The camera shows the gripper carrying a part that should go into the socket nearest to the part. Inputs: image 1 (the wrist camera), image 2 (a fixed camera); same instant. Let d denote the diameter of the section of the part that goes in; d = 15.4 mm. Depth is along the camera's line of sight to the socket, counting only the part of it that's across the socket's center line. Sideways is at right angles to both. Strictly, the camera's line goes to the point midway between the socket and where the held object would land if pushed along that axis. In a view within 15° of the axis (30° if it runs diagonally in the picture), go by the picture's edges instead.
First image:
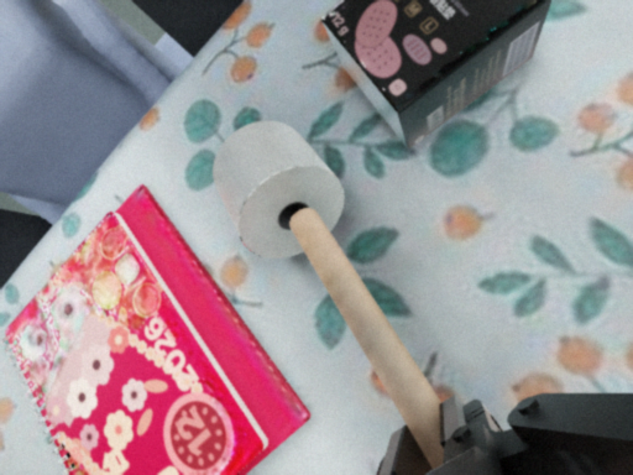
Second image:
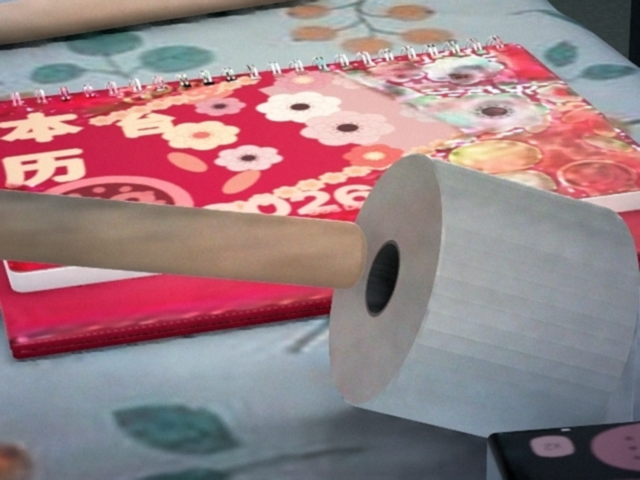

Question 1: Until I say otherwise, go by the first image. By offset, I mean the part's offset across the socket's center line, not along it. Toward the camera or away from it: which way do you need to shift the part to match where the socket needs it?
Away

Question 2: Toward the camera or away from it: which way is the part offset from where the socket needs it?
Toward

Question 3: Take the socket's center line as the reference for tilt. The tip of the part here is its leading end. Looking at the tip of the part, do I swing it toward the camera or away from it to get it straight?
Away

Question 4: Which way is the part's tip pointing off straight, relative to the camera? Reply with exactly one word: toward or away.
toward
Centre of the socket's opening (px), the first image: (294, 216)
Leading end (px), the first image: (300, 214)
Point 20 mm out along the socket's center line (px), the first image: (309, 240)
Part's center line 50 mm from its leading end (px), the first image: (351, 296)
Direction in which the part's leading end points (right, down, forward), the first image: [-0.47, -0.74, 0.48]
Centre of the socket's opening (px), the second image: (382, 278)
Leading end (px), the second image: (365, 257)
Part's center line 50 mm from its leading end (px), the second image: (146, 237)
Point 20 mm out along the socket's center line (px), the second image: (303, 257)
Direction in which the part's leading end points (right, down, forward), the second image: [0.98, 0.09, 0.20]
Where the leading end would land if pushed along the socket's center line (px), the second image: (396, 265)
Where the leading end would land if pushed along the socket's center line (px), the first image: (294, 205)
